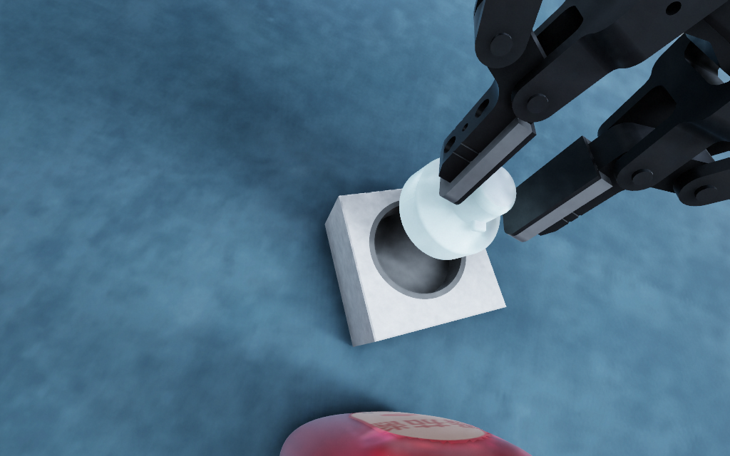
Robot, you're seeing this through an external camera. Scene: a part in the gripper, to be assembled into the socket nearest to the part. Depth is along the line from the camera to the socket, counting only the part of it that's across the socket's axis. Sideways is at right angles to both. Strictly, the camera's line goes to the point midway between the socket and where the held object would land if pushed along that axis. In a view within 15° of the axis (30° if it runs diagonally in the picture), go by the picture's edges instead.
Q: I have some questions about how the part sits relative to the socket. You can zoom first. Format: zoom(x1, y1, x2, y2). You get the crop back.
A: zoom(330, 150, 550, 370)
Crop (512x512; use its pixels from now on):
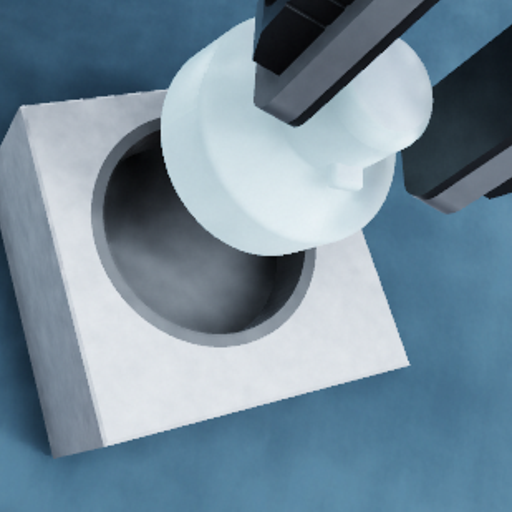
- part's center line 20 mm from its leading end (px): (324, 114)
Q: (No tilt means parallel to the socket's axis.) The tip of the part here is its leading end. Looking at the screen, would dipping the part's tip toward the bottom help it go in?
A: Yes
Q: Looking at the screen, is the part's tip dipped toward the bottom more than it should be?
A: No
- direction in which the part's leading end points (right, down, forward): [-0.39, 0.23, 0.89]
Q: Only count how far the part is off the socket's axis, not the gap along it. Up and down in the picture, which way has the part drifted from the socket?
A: Up
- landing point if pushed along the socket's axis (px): (223, 174)
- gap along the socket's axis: 14.8 mm
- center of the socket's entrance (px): (207, 224)
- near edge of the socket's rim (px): (129, 287)
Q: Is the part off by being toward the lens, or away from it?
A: Away from the lens, 10.4 mm.
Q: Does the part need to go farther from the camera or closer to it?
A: Closer to the camera, by 10.4 mm.
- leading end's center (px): (256, 146)
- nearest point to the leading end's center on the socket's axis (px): (240, 200)
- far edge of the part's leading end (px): (322, 95)
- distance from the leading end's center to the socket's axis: 12.0 mm
